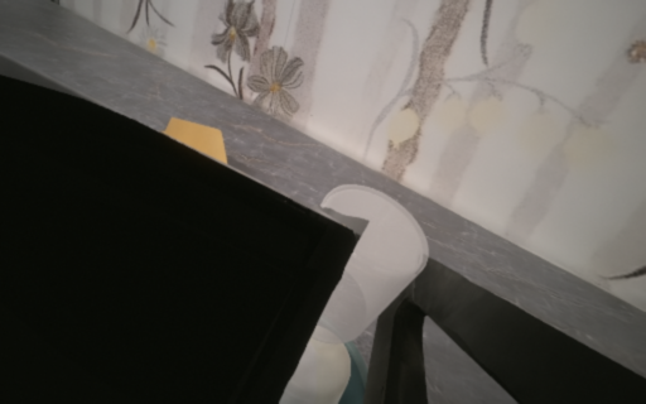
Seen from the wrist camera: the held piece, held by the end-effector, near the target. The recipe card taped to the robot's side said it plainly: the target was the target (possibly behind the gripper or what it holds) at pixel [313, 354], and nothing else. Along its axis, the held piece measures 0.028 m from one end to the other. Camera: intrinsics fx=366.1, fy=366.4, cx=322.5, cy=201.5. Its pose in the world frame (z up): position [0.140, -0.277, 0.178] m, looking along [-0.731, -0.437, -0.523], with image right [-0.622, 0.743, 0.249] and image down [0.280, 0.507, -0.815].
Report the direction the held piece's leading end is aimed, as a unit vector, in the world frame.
[0.01, -0.21, -0.98]
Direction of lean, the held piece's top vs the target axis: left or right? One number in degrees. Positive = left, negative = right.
-12
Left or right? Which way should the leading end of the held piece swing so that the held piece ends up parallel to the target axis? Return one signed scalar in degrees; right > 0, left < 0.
12
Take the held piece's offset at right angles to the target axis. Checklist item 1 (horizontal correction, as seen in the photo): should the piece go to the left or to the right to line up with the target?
Right
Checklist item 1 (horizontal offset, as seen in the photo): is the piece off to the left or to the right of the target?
Left
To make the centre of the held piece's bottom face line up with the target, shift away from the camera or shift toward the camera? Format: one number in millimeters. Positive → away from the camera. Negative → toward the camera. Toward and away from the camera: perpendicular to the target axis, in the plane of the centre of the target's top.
-4
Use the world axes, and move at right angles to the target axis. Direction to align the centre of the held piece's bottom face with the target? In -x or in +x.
+x
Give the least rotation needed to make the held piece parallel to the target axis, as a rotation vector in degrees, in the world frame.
[12, 1, 0]
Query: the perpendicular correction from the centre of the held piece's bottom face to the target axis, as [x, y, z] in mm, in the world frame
[2.6, 4.1, 0.0]
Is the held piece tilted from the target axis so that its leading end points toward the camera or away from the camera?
away
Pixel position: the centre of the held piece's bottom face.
[324, 295]
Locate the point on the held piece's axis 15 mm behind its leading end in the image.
[351, 260]
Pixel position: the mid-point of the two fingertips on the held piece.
[346, 253]
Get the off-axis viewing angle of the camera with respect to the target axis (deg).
37
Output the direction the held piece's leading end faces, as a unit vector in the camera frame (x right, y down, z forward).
[-0.41, 0.69, 0.59]
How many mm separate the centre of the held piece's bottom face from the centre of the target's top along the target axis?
18 mm
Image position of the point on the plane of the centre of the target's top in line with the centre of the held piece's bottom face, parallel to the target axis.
[308, 338]
